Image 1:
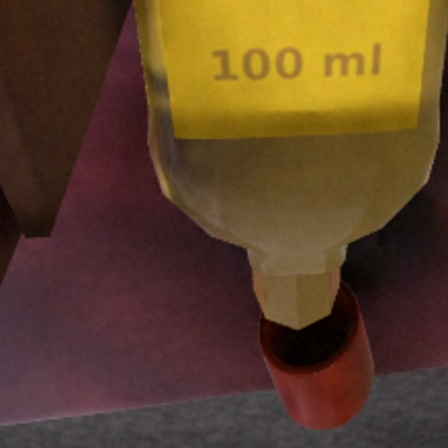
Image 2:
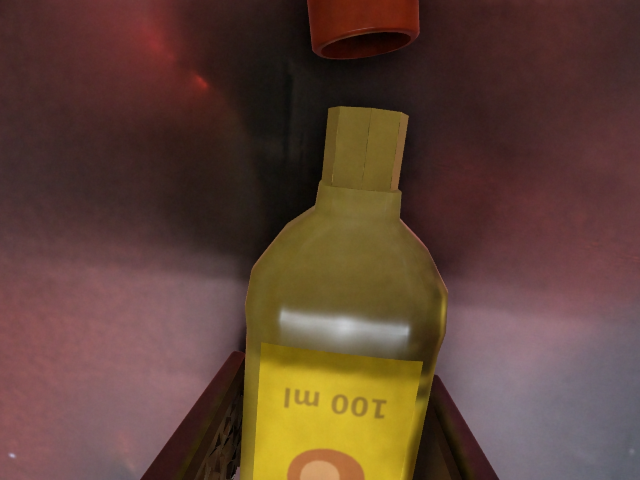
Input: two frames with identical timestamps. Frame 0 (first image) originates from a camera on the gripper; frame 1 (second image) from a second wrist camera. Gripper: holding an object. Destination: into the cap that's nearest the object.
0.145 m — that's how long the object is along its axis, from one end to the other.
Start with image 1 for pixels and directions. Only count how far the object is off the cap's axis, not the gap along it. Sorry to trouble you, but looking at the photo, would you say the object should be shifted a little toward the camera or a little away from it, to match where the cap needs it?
away
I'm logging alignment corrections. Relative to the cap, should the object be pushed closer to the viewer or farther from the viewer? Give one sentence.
It should be pushed farther from the viewer.
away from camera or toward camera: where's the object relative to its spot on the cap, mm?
toward camera, 1.6 mm
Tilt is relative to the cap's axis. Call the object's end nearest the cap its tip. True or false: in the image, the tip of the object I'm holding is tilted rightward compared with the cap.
False
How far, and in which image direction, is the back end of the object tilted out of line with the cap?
11° to the right
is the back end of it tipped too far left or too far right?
right
